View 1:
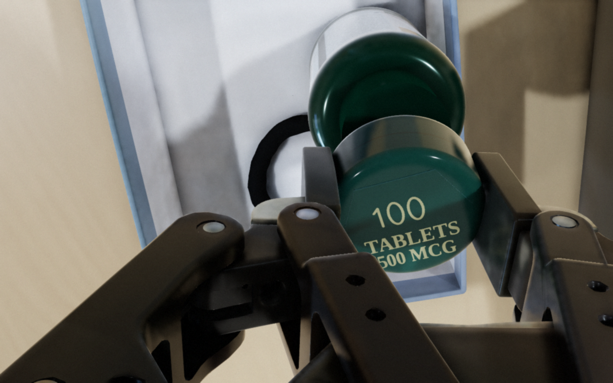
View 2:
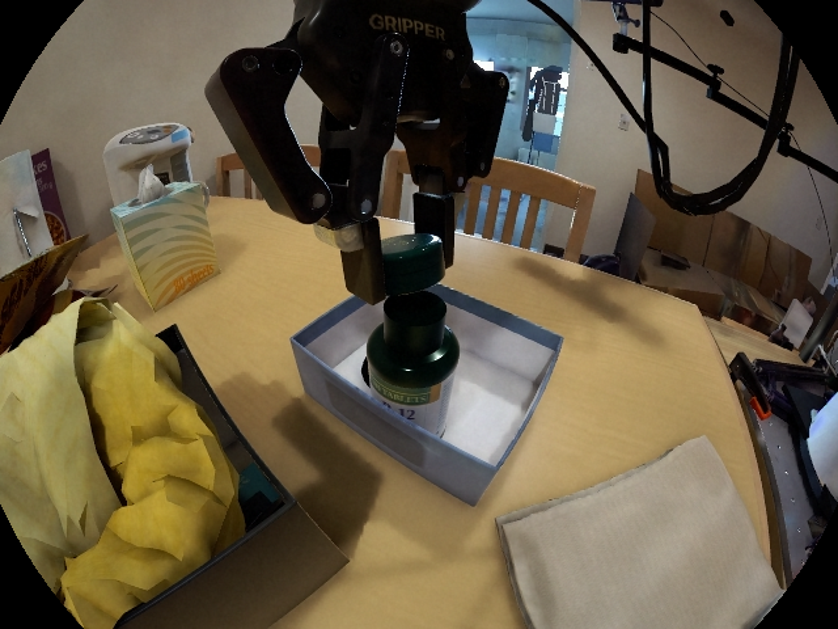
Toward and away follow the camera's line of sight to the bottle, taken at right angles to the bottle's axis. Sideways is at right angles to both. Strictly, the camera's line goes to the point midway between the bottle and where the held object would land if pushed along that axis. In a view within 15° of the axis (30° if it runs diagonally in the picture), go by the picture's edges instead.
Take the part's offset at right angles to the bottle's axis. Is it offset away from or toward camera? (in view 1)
Away
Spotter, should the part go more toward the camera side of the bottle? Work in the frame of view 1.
Yes
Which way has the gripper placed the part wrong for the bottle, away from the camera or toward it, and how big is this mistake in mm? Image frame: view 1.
Away from the camera, 7.1 mm.
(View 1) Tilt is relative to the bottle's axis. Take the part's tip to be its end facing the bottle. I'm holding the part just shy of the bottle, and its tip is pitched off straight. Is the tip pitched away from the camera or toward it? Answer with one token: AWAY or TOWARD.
TOWARD
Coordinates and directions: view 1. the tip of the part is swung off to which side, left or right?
right
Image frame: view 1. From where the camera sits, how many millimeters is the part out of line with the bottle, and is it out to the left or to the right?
3.3 mm, to the left
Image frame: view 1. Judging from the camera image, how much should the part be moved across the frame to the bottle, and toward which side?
3.3 mm toward the right
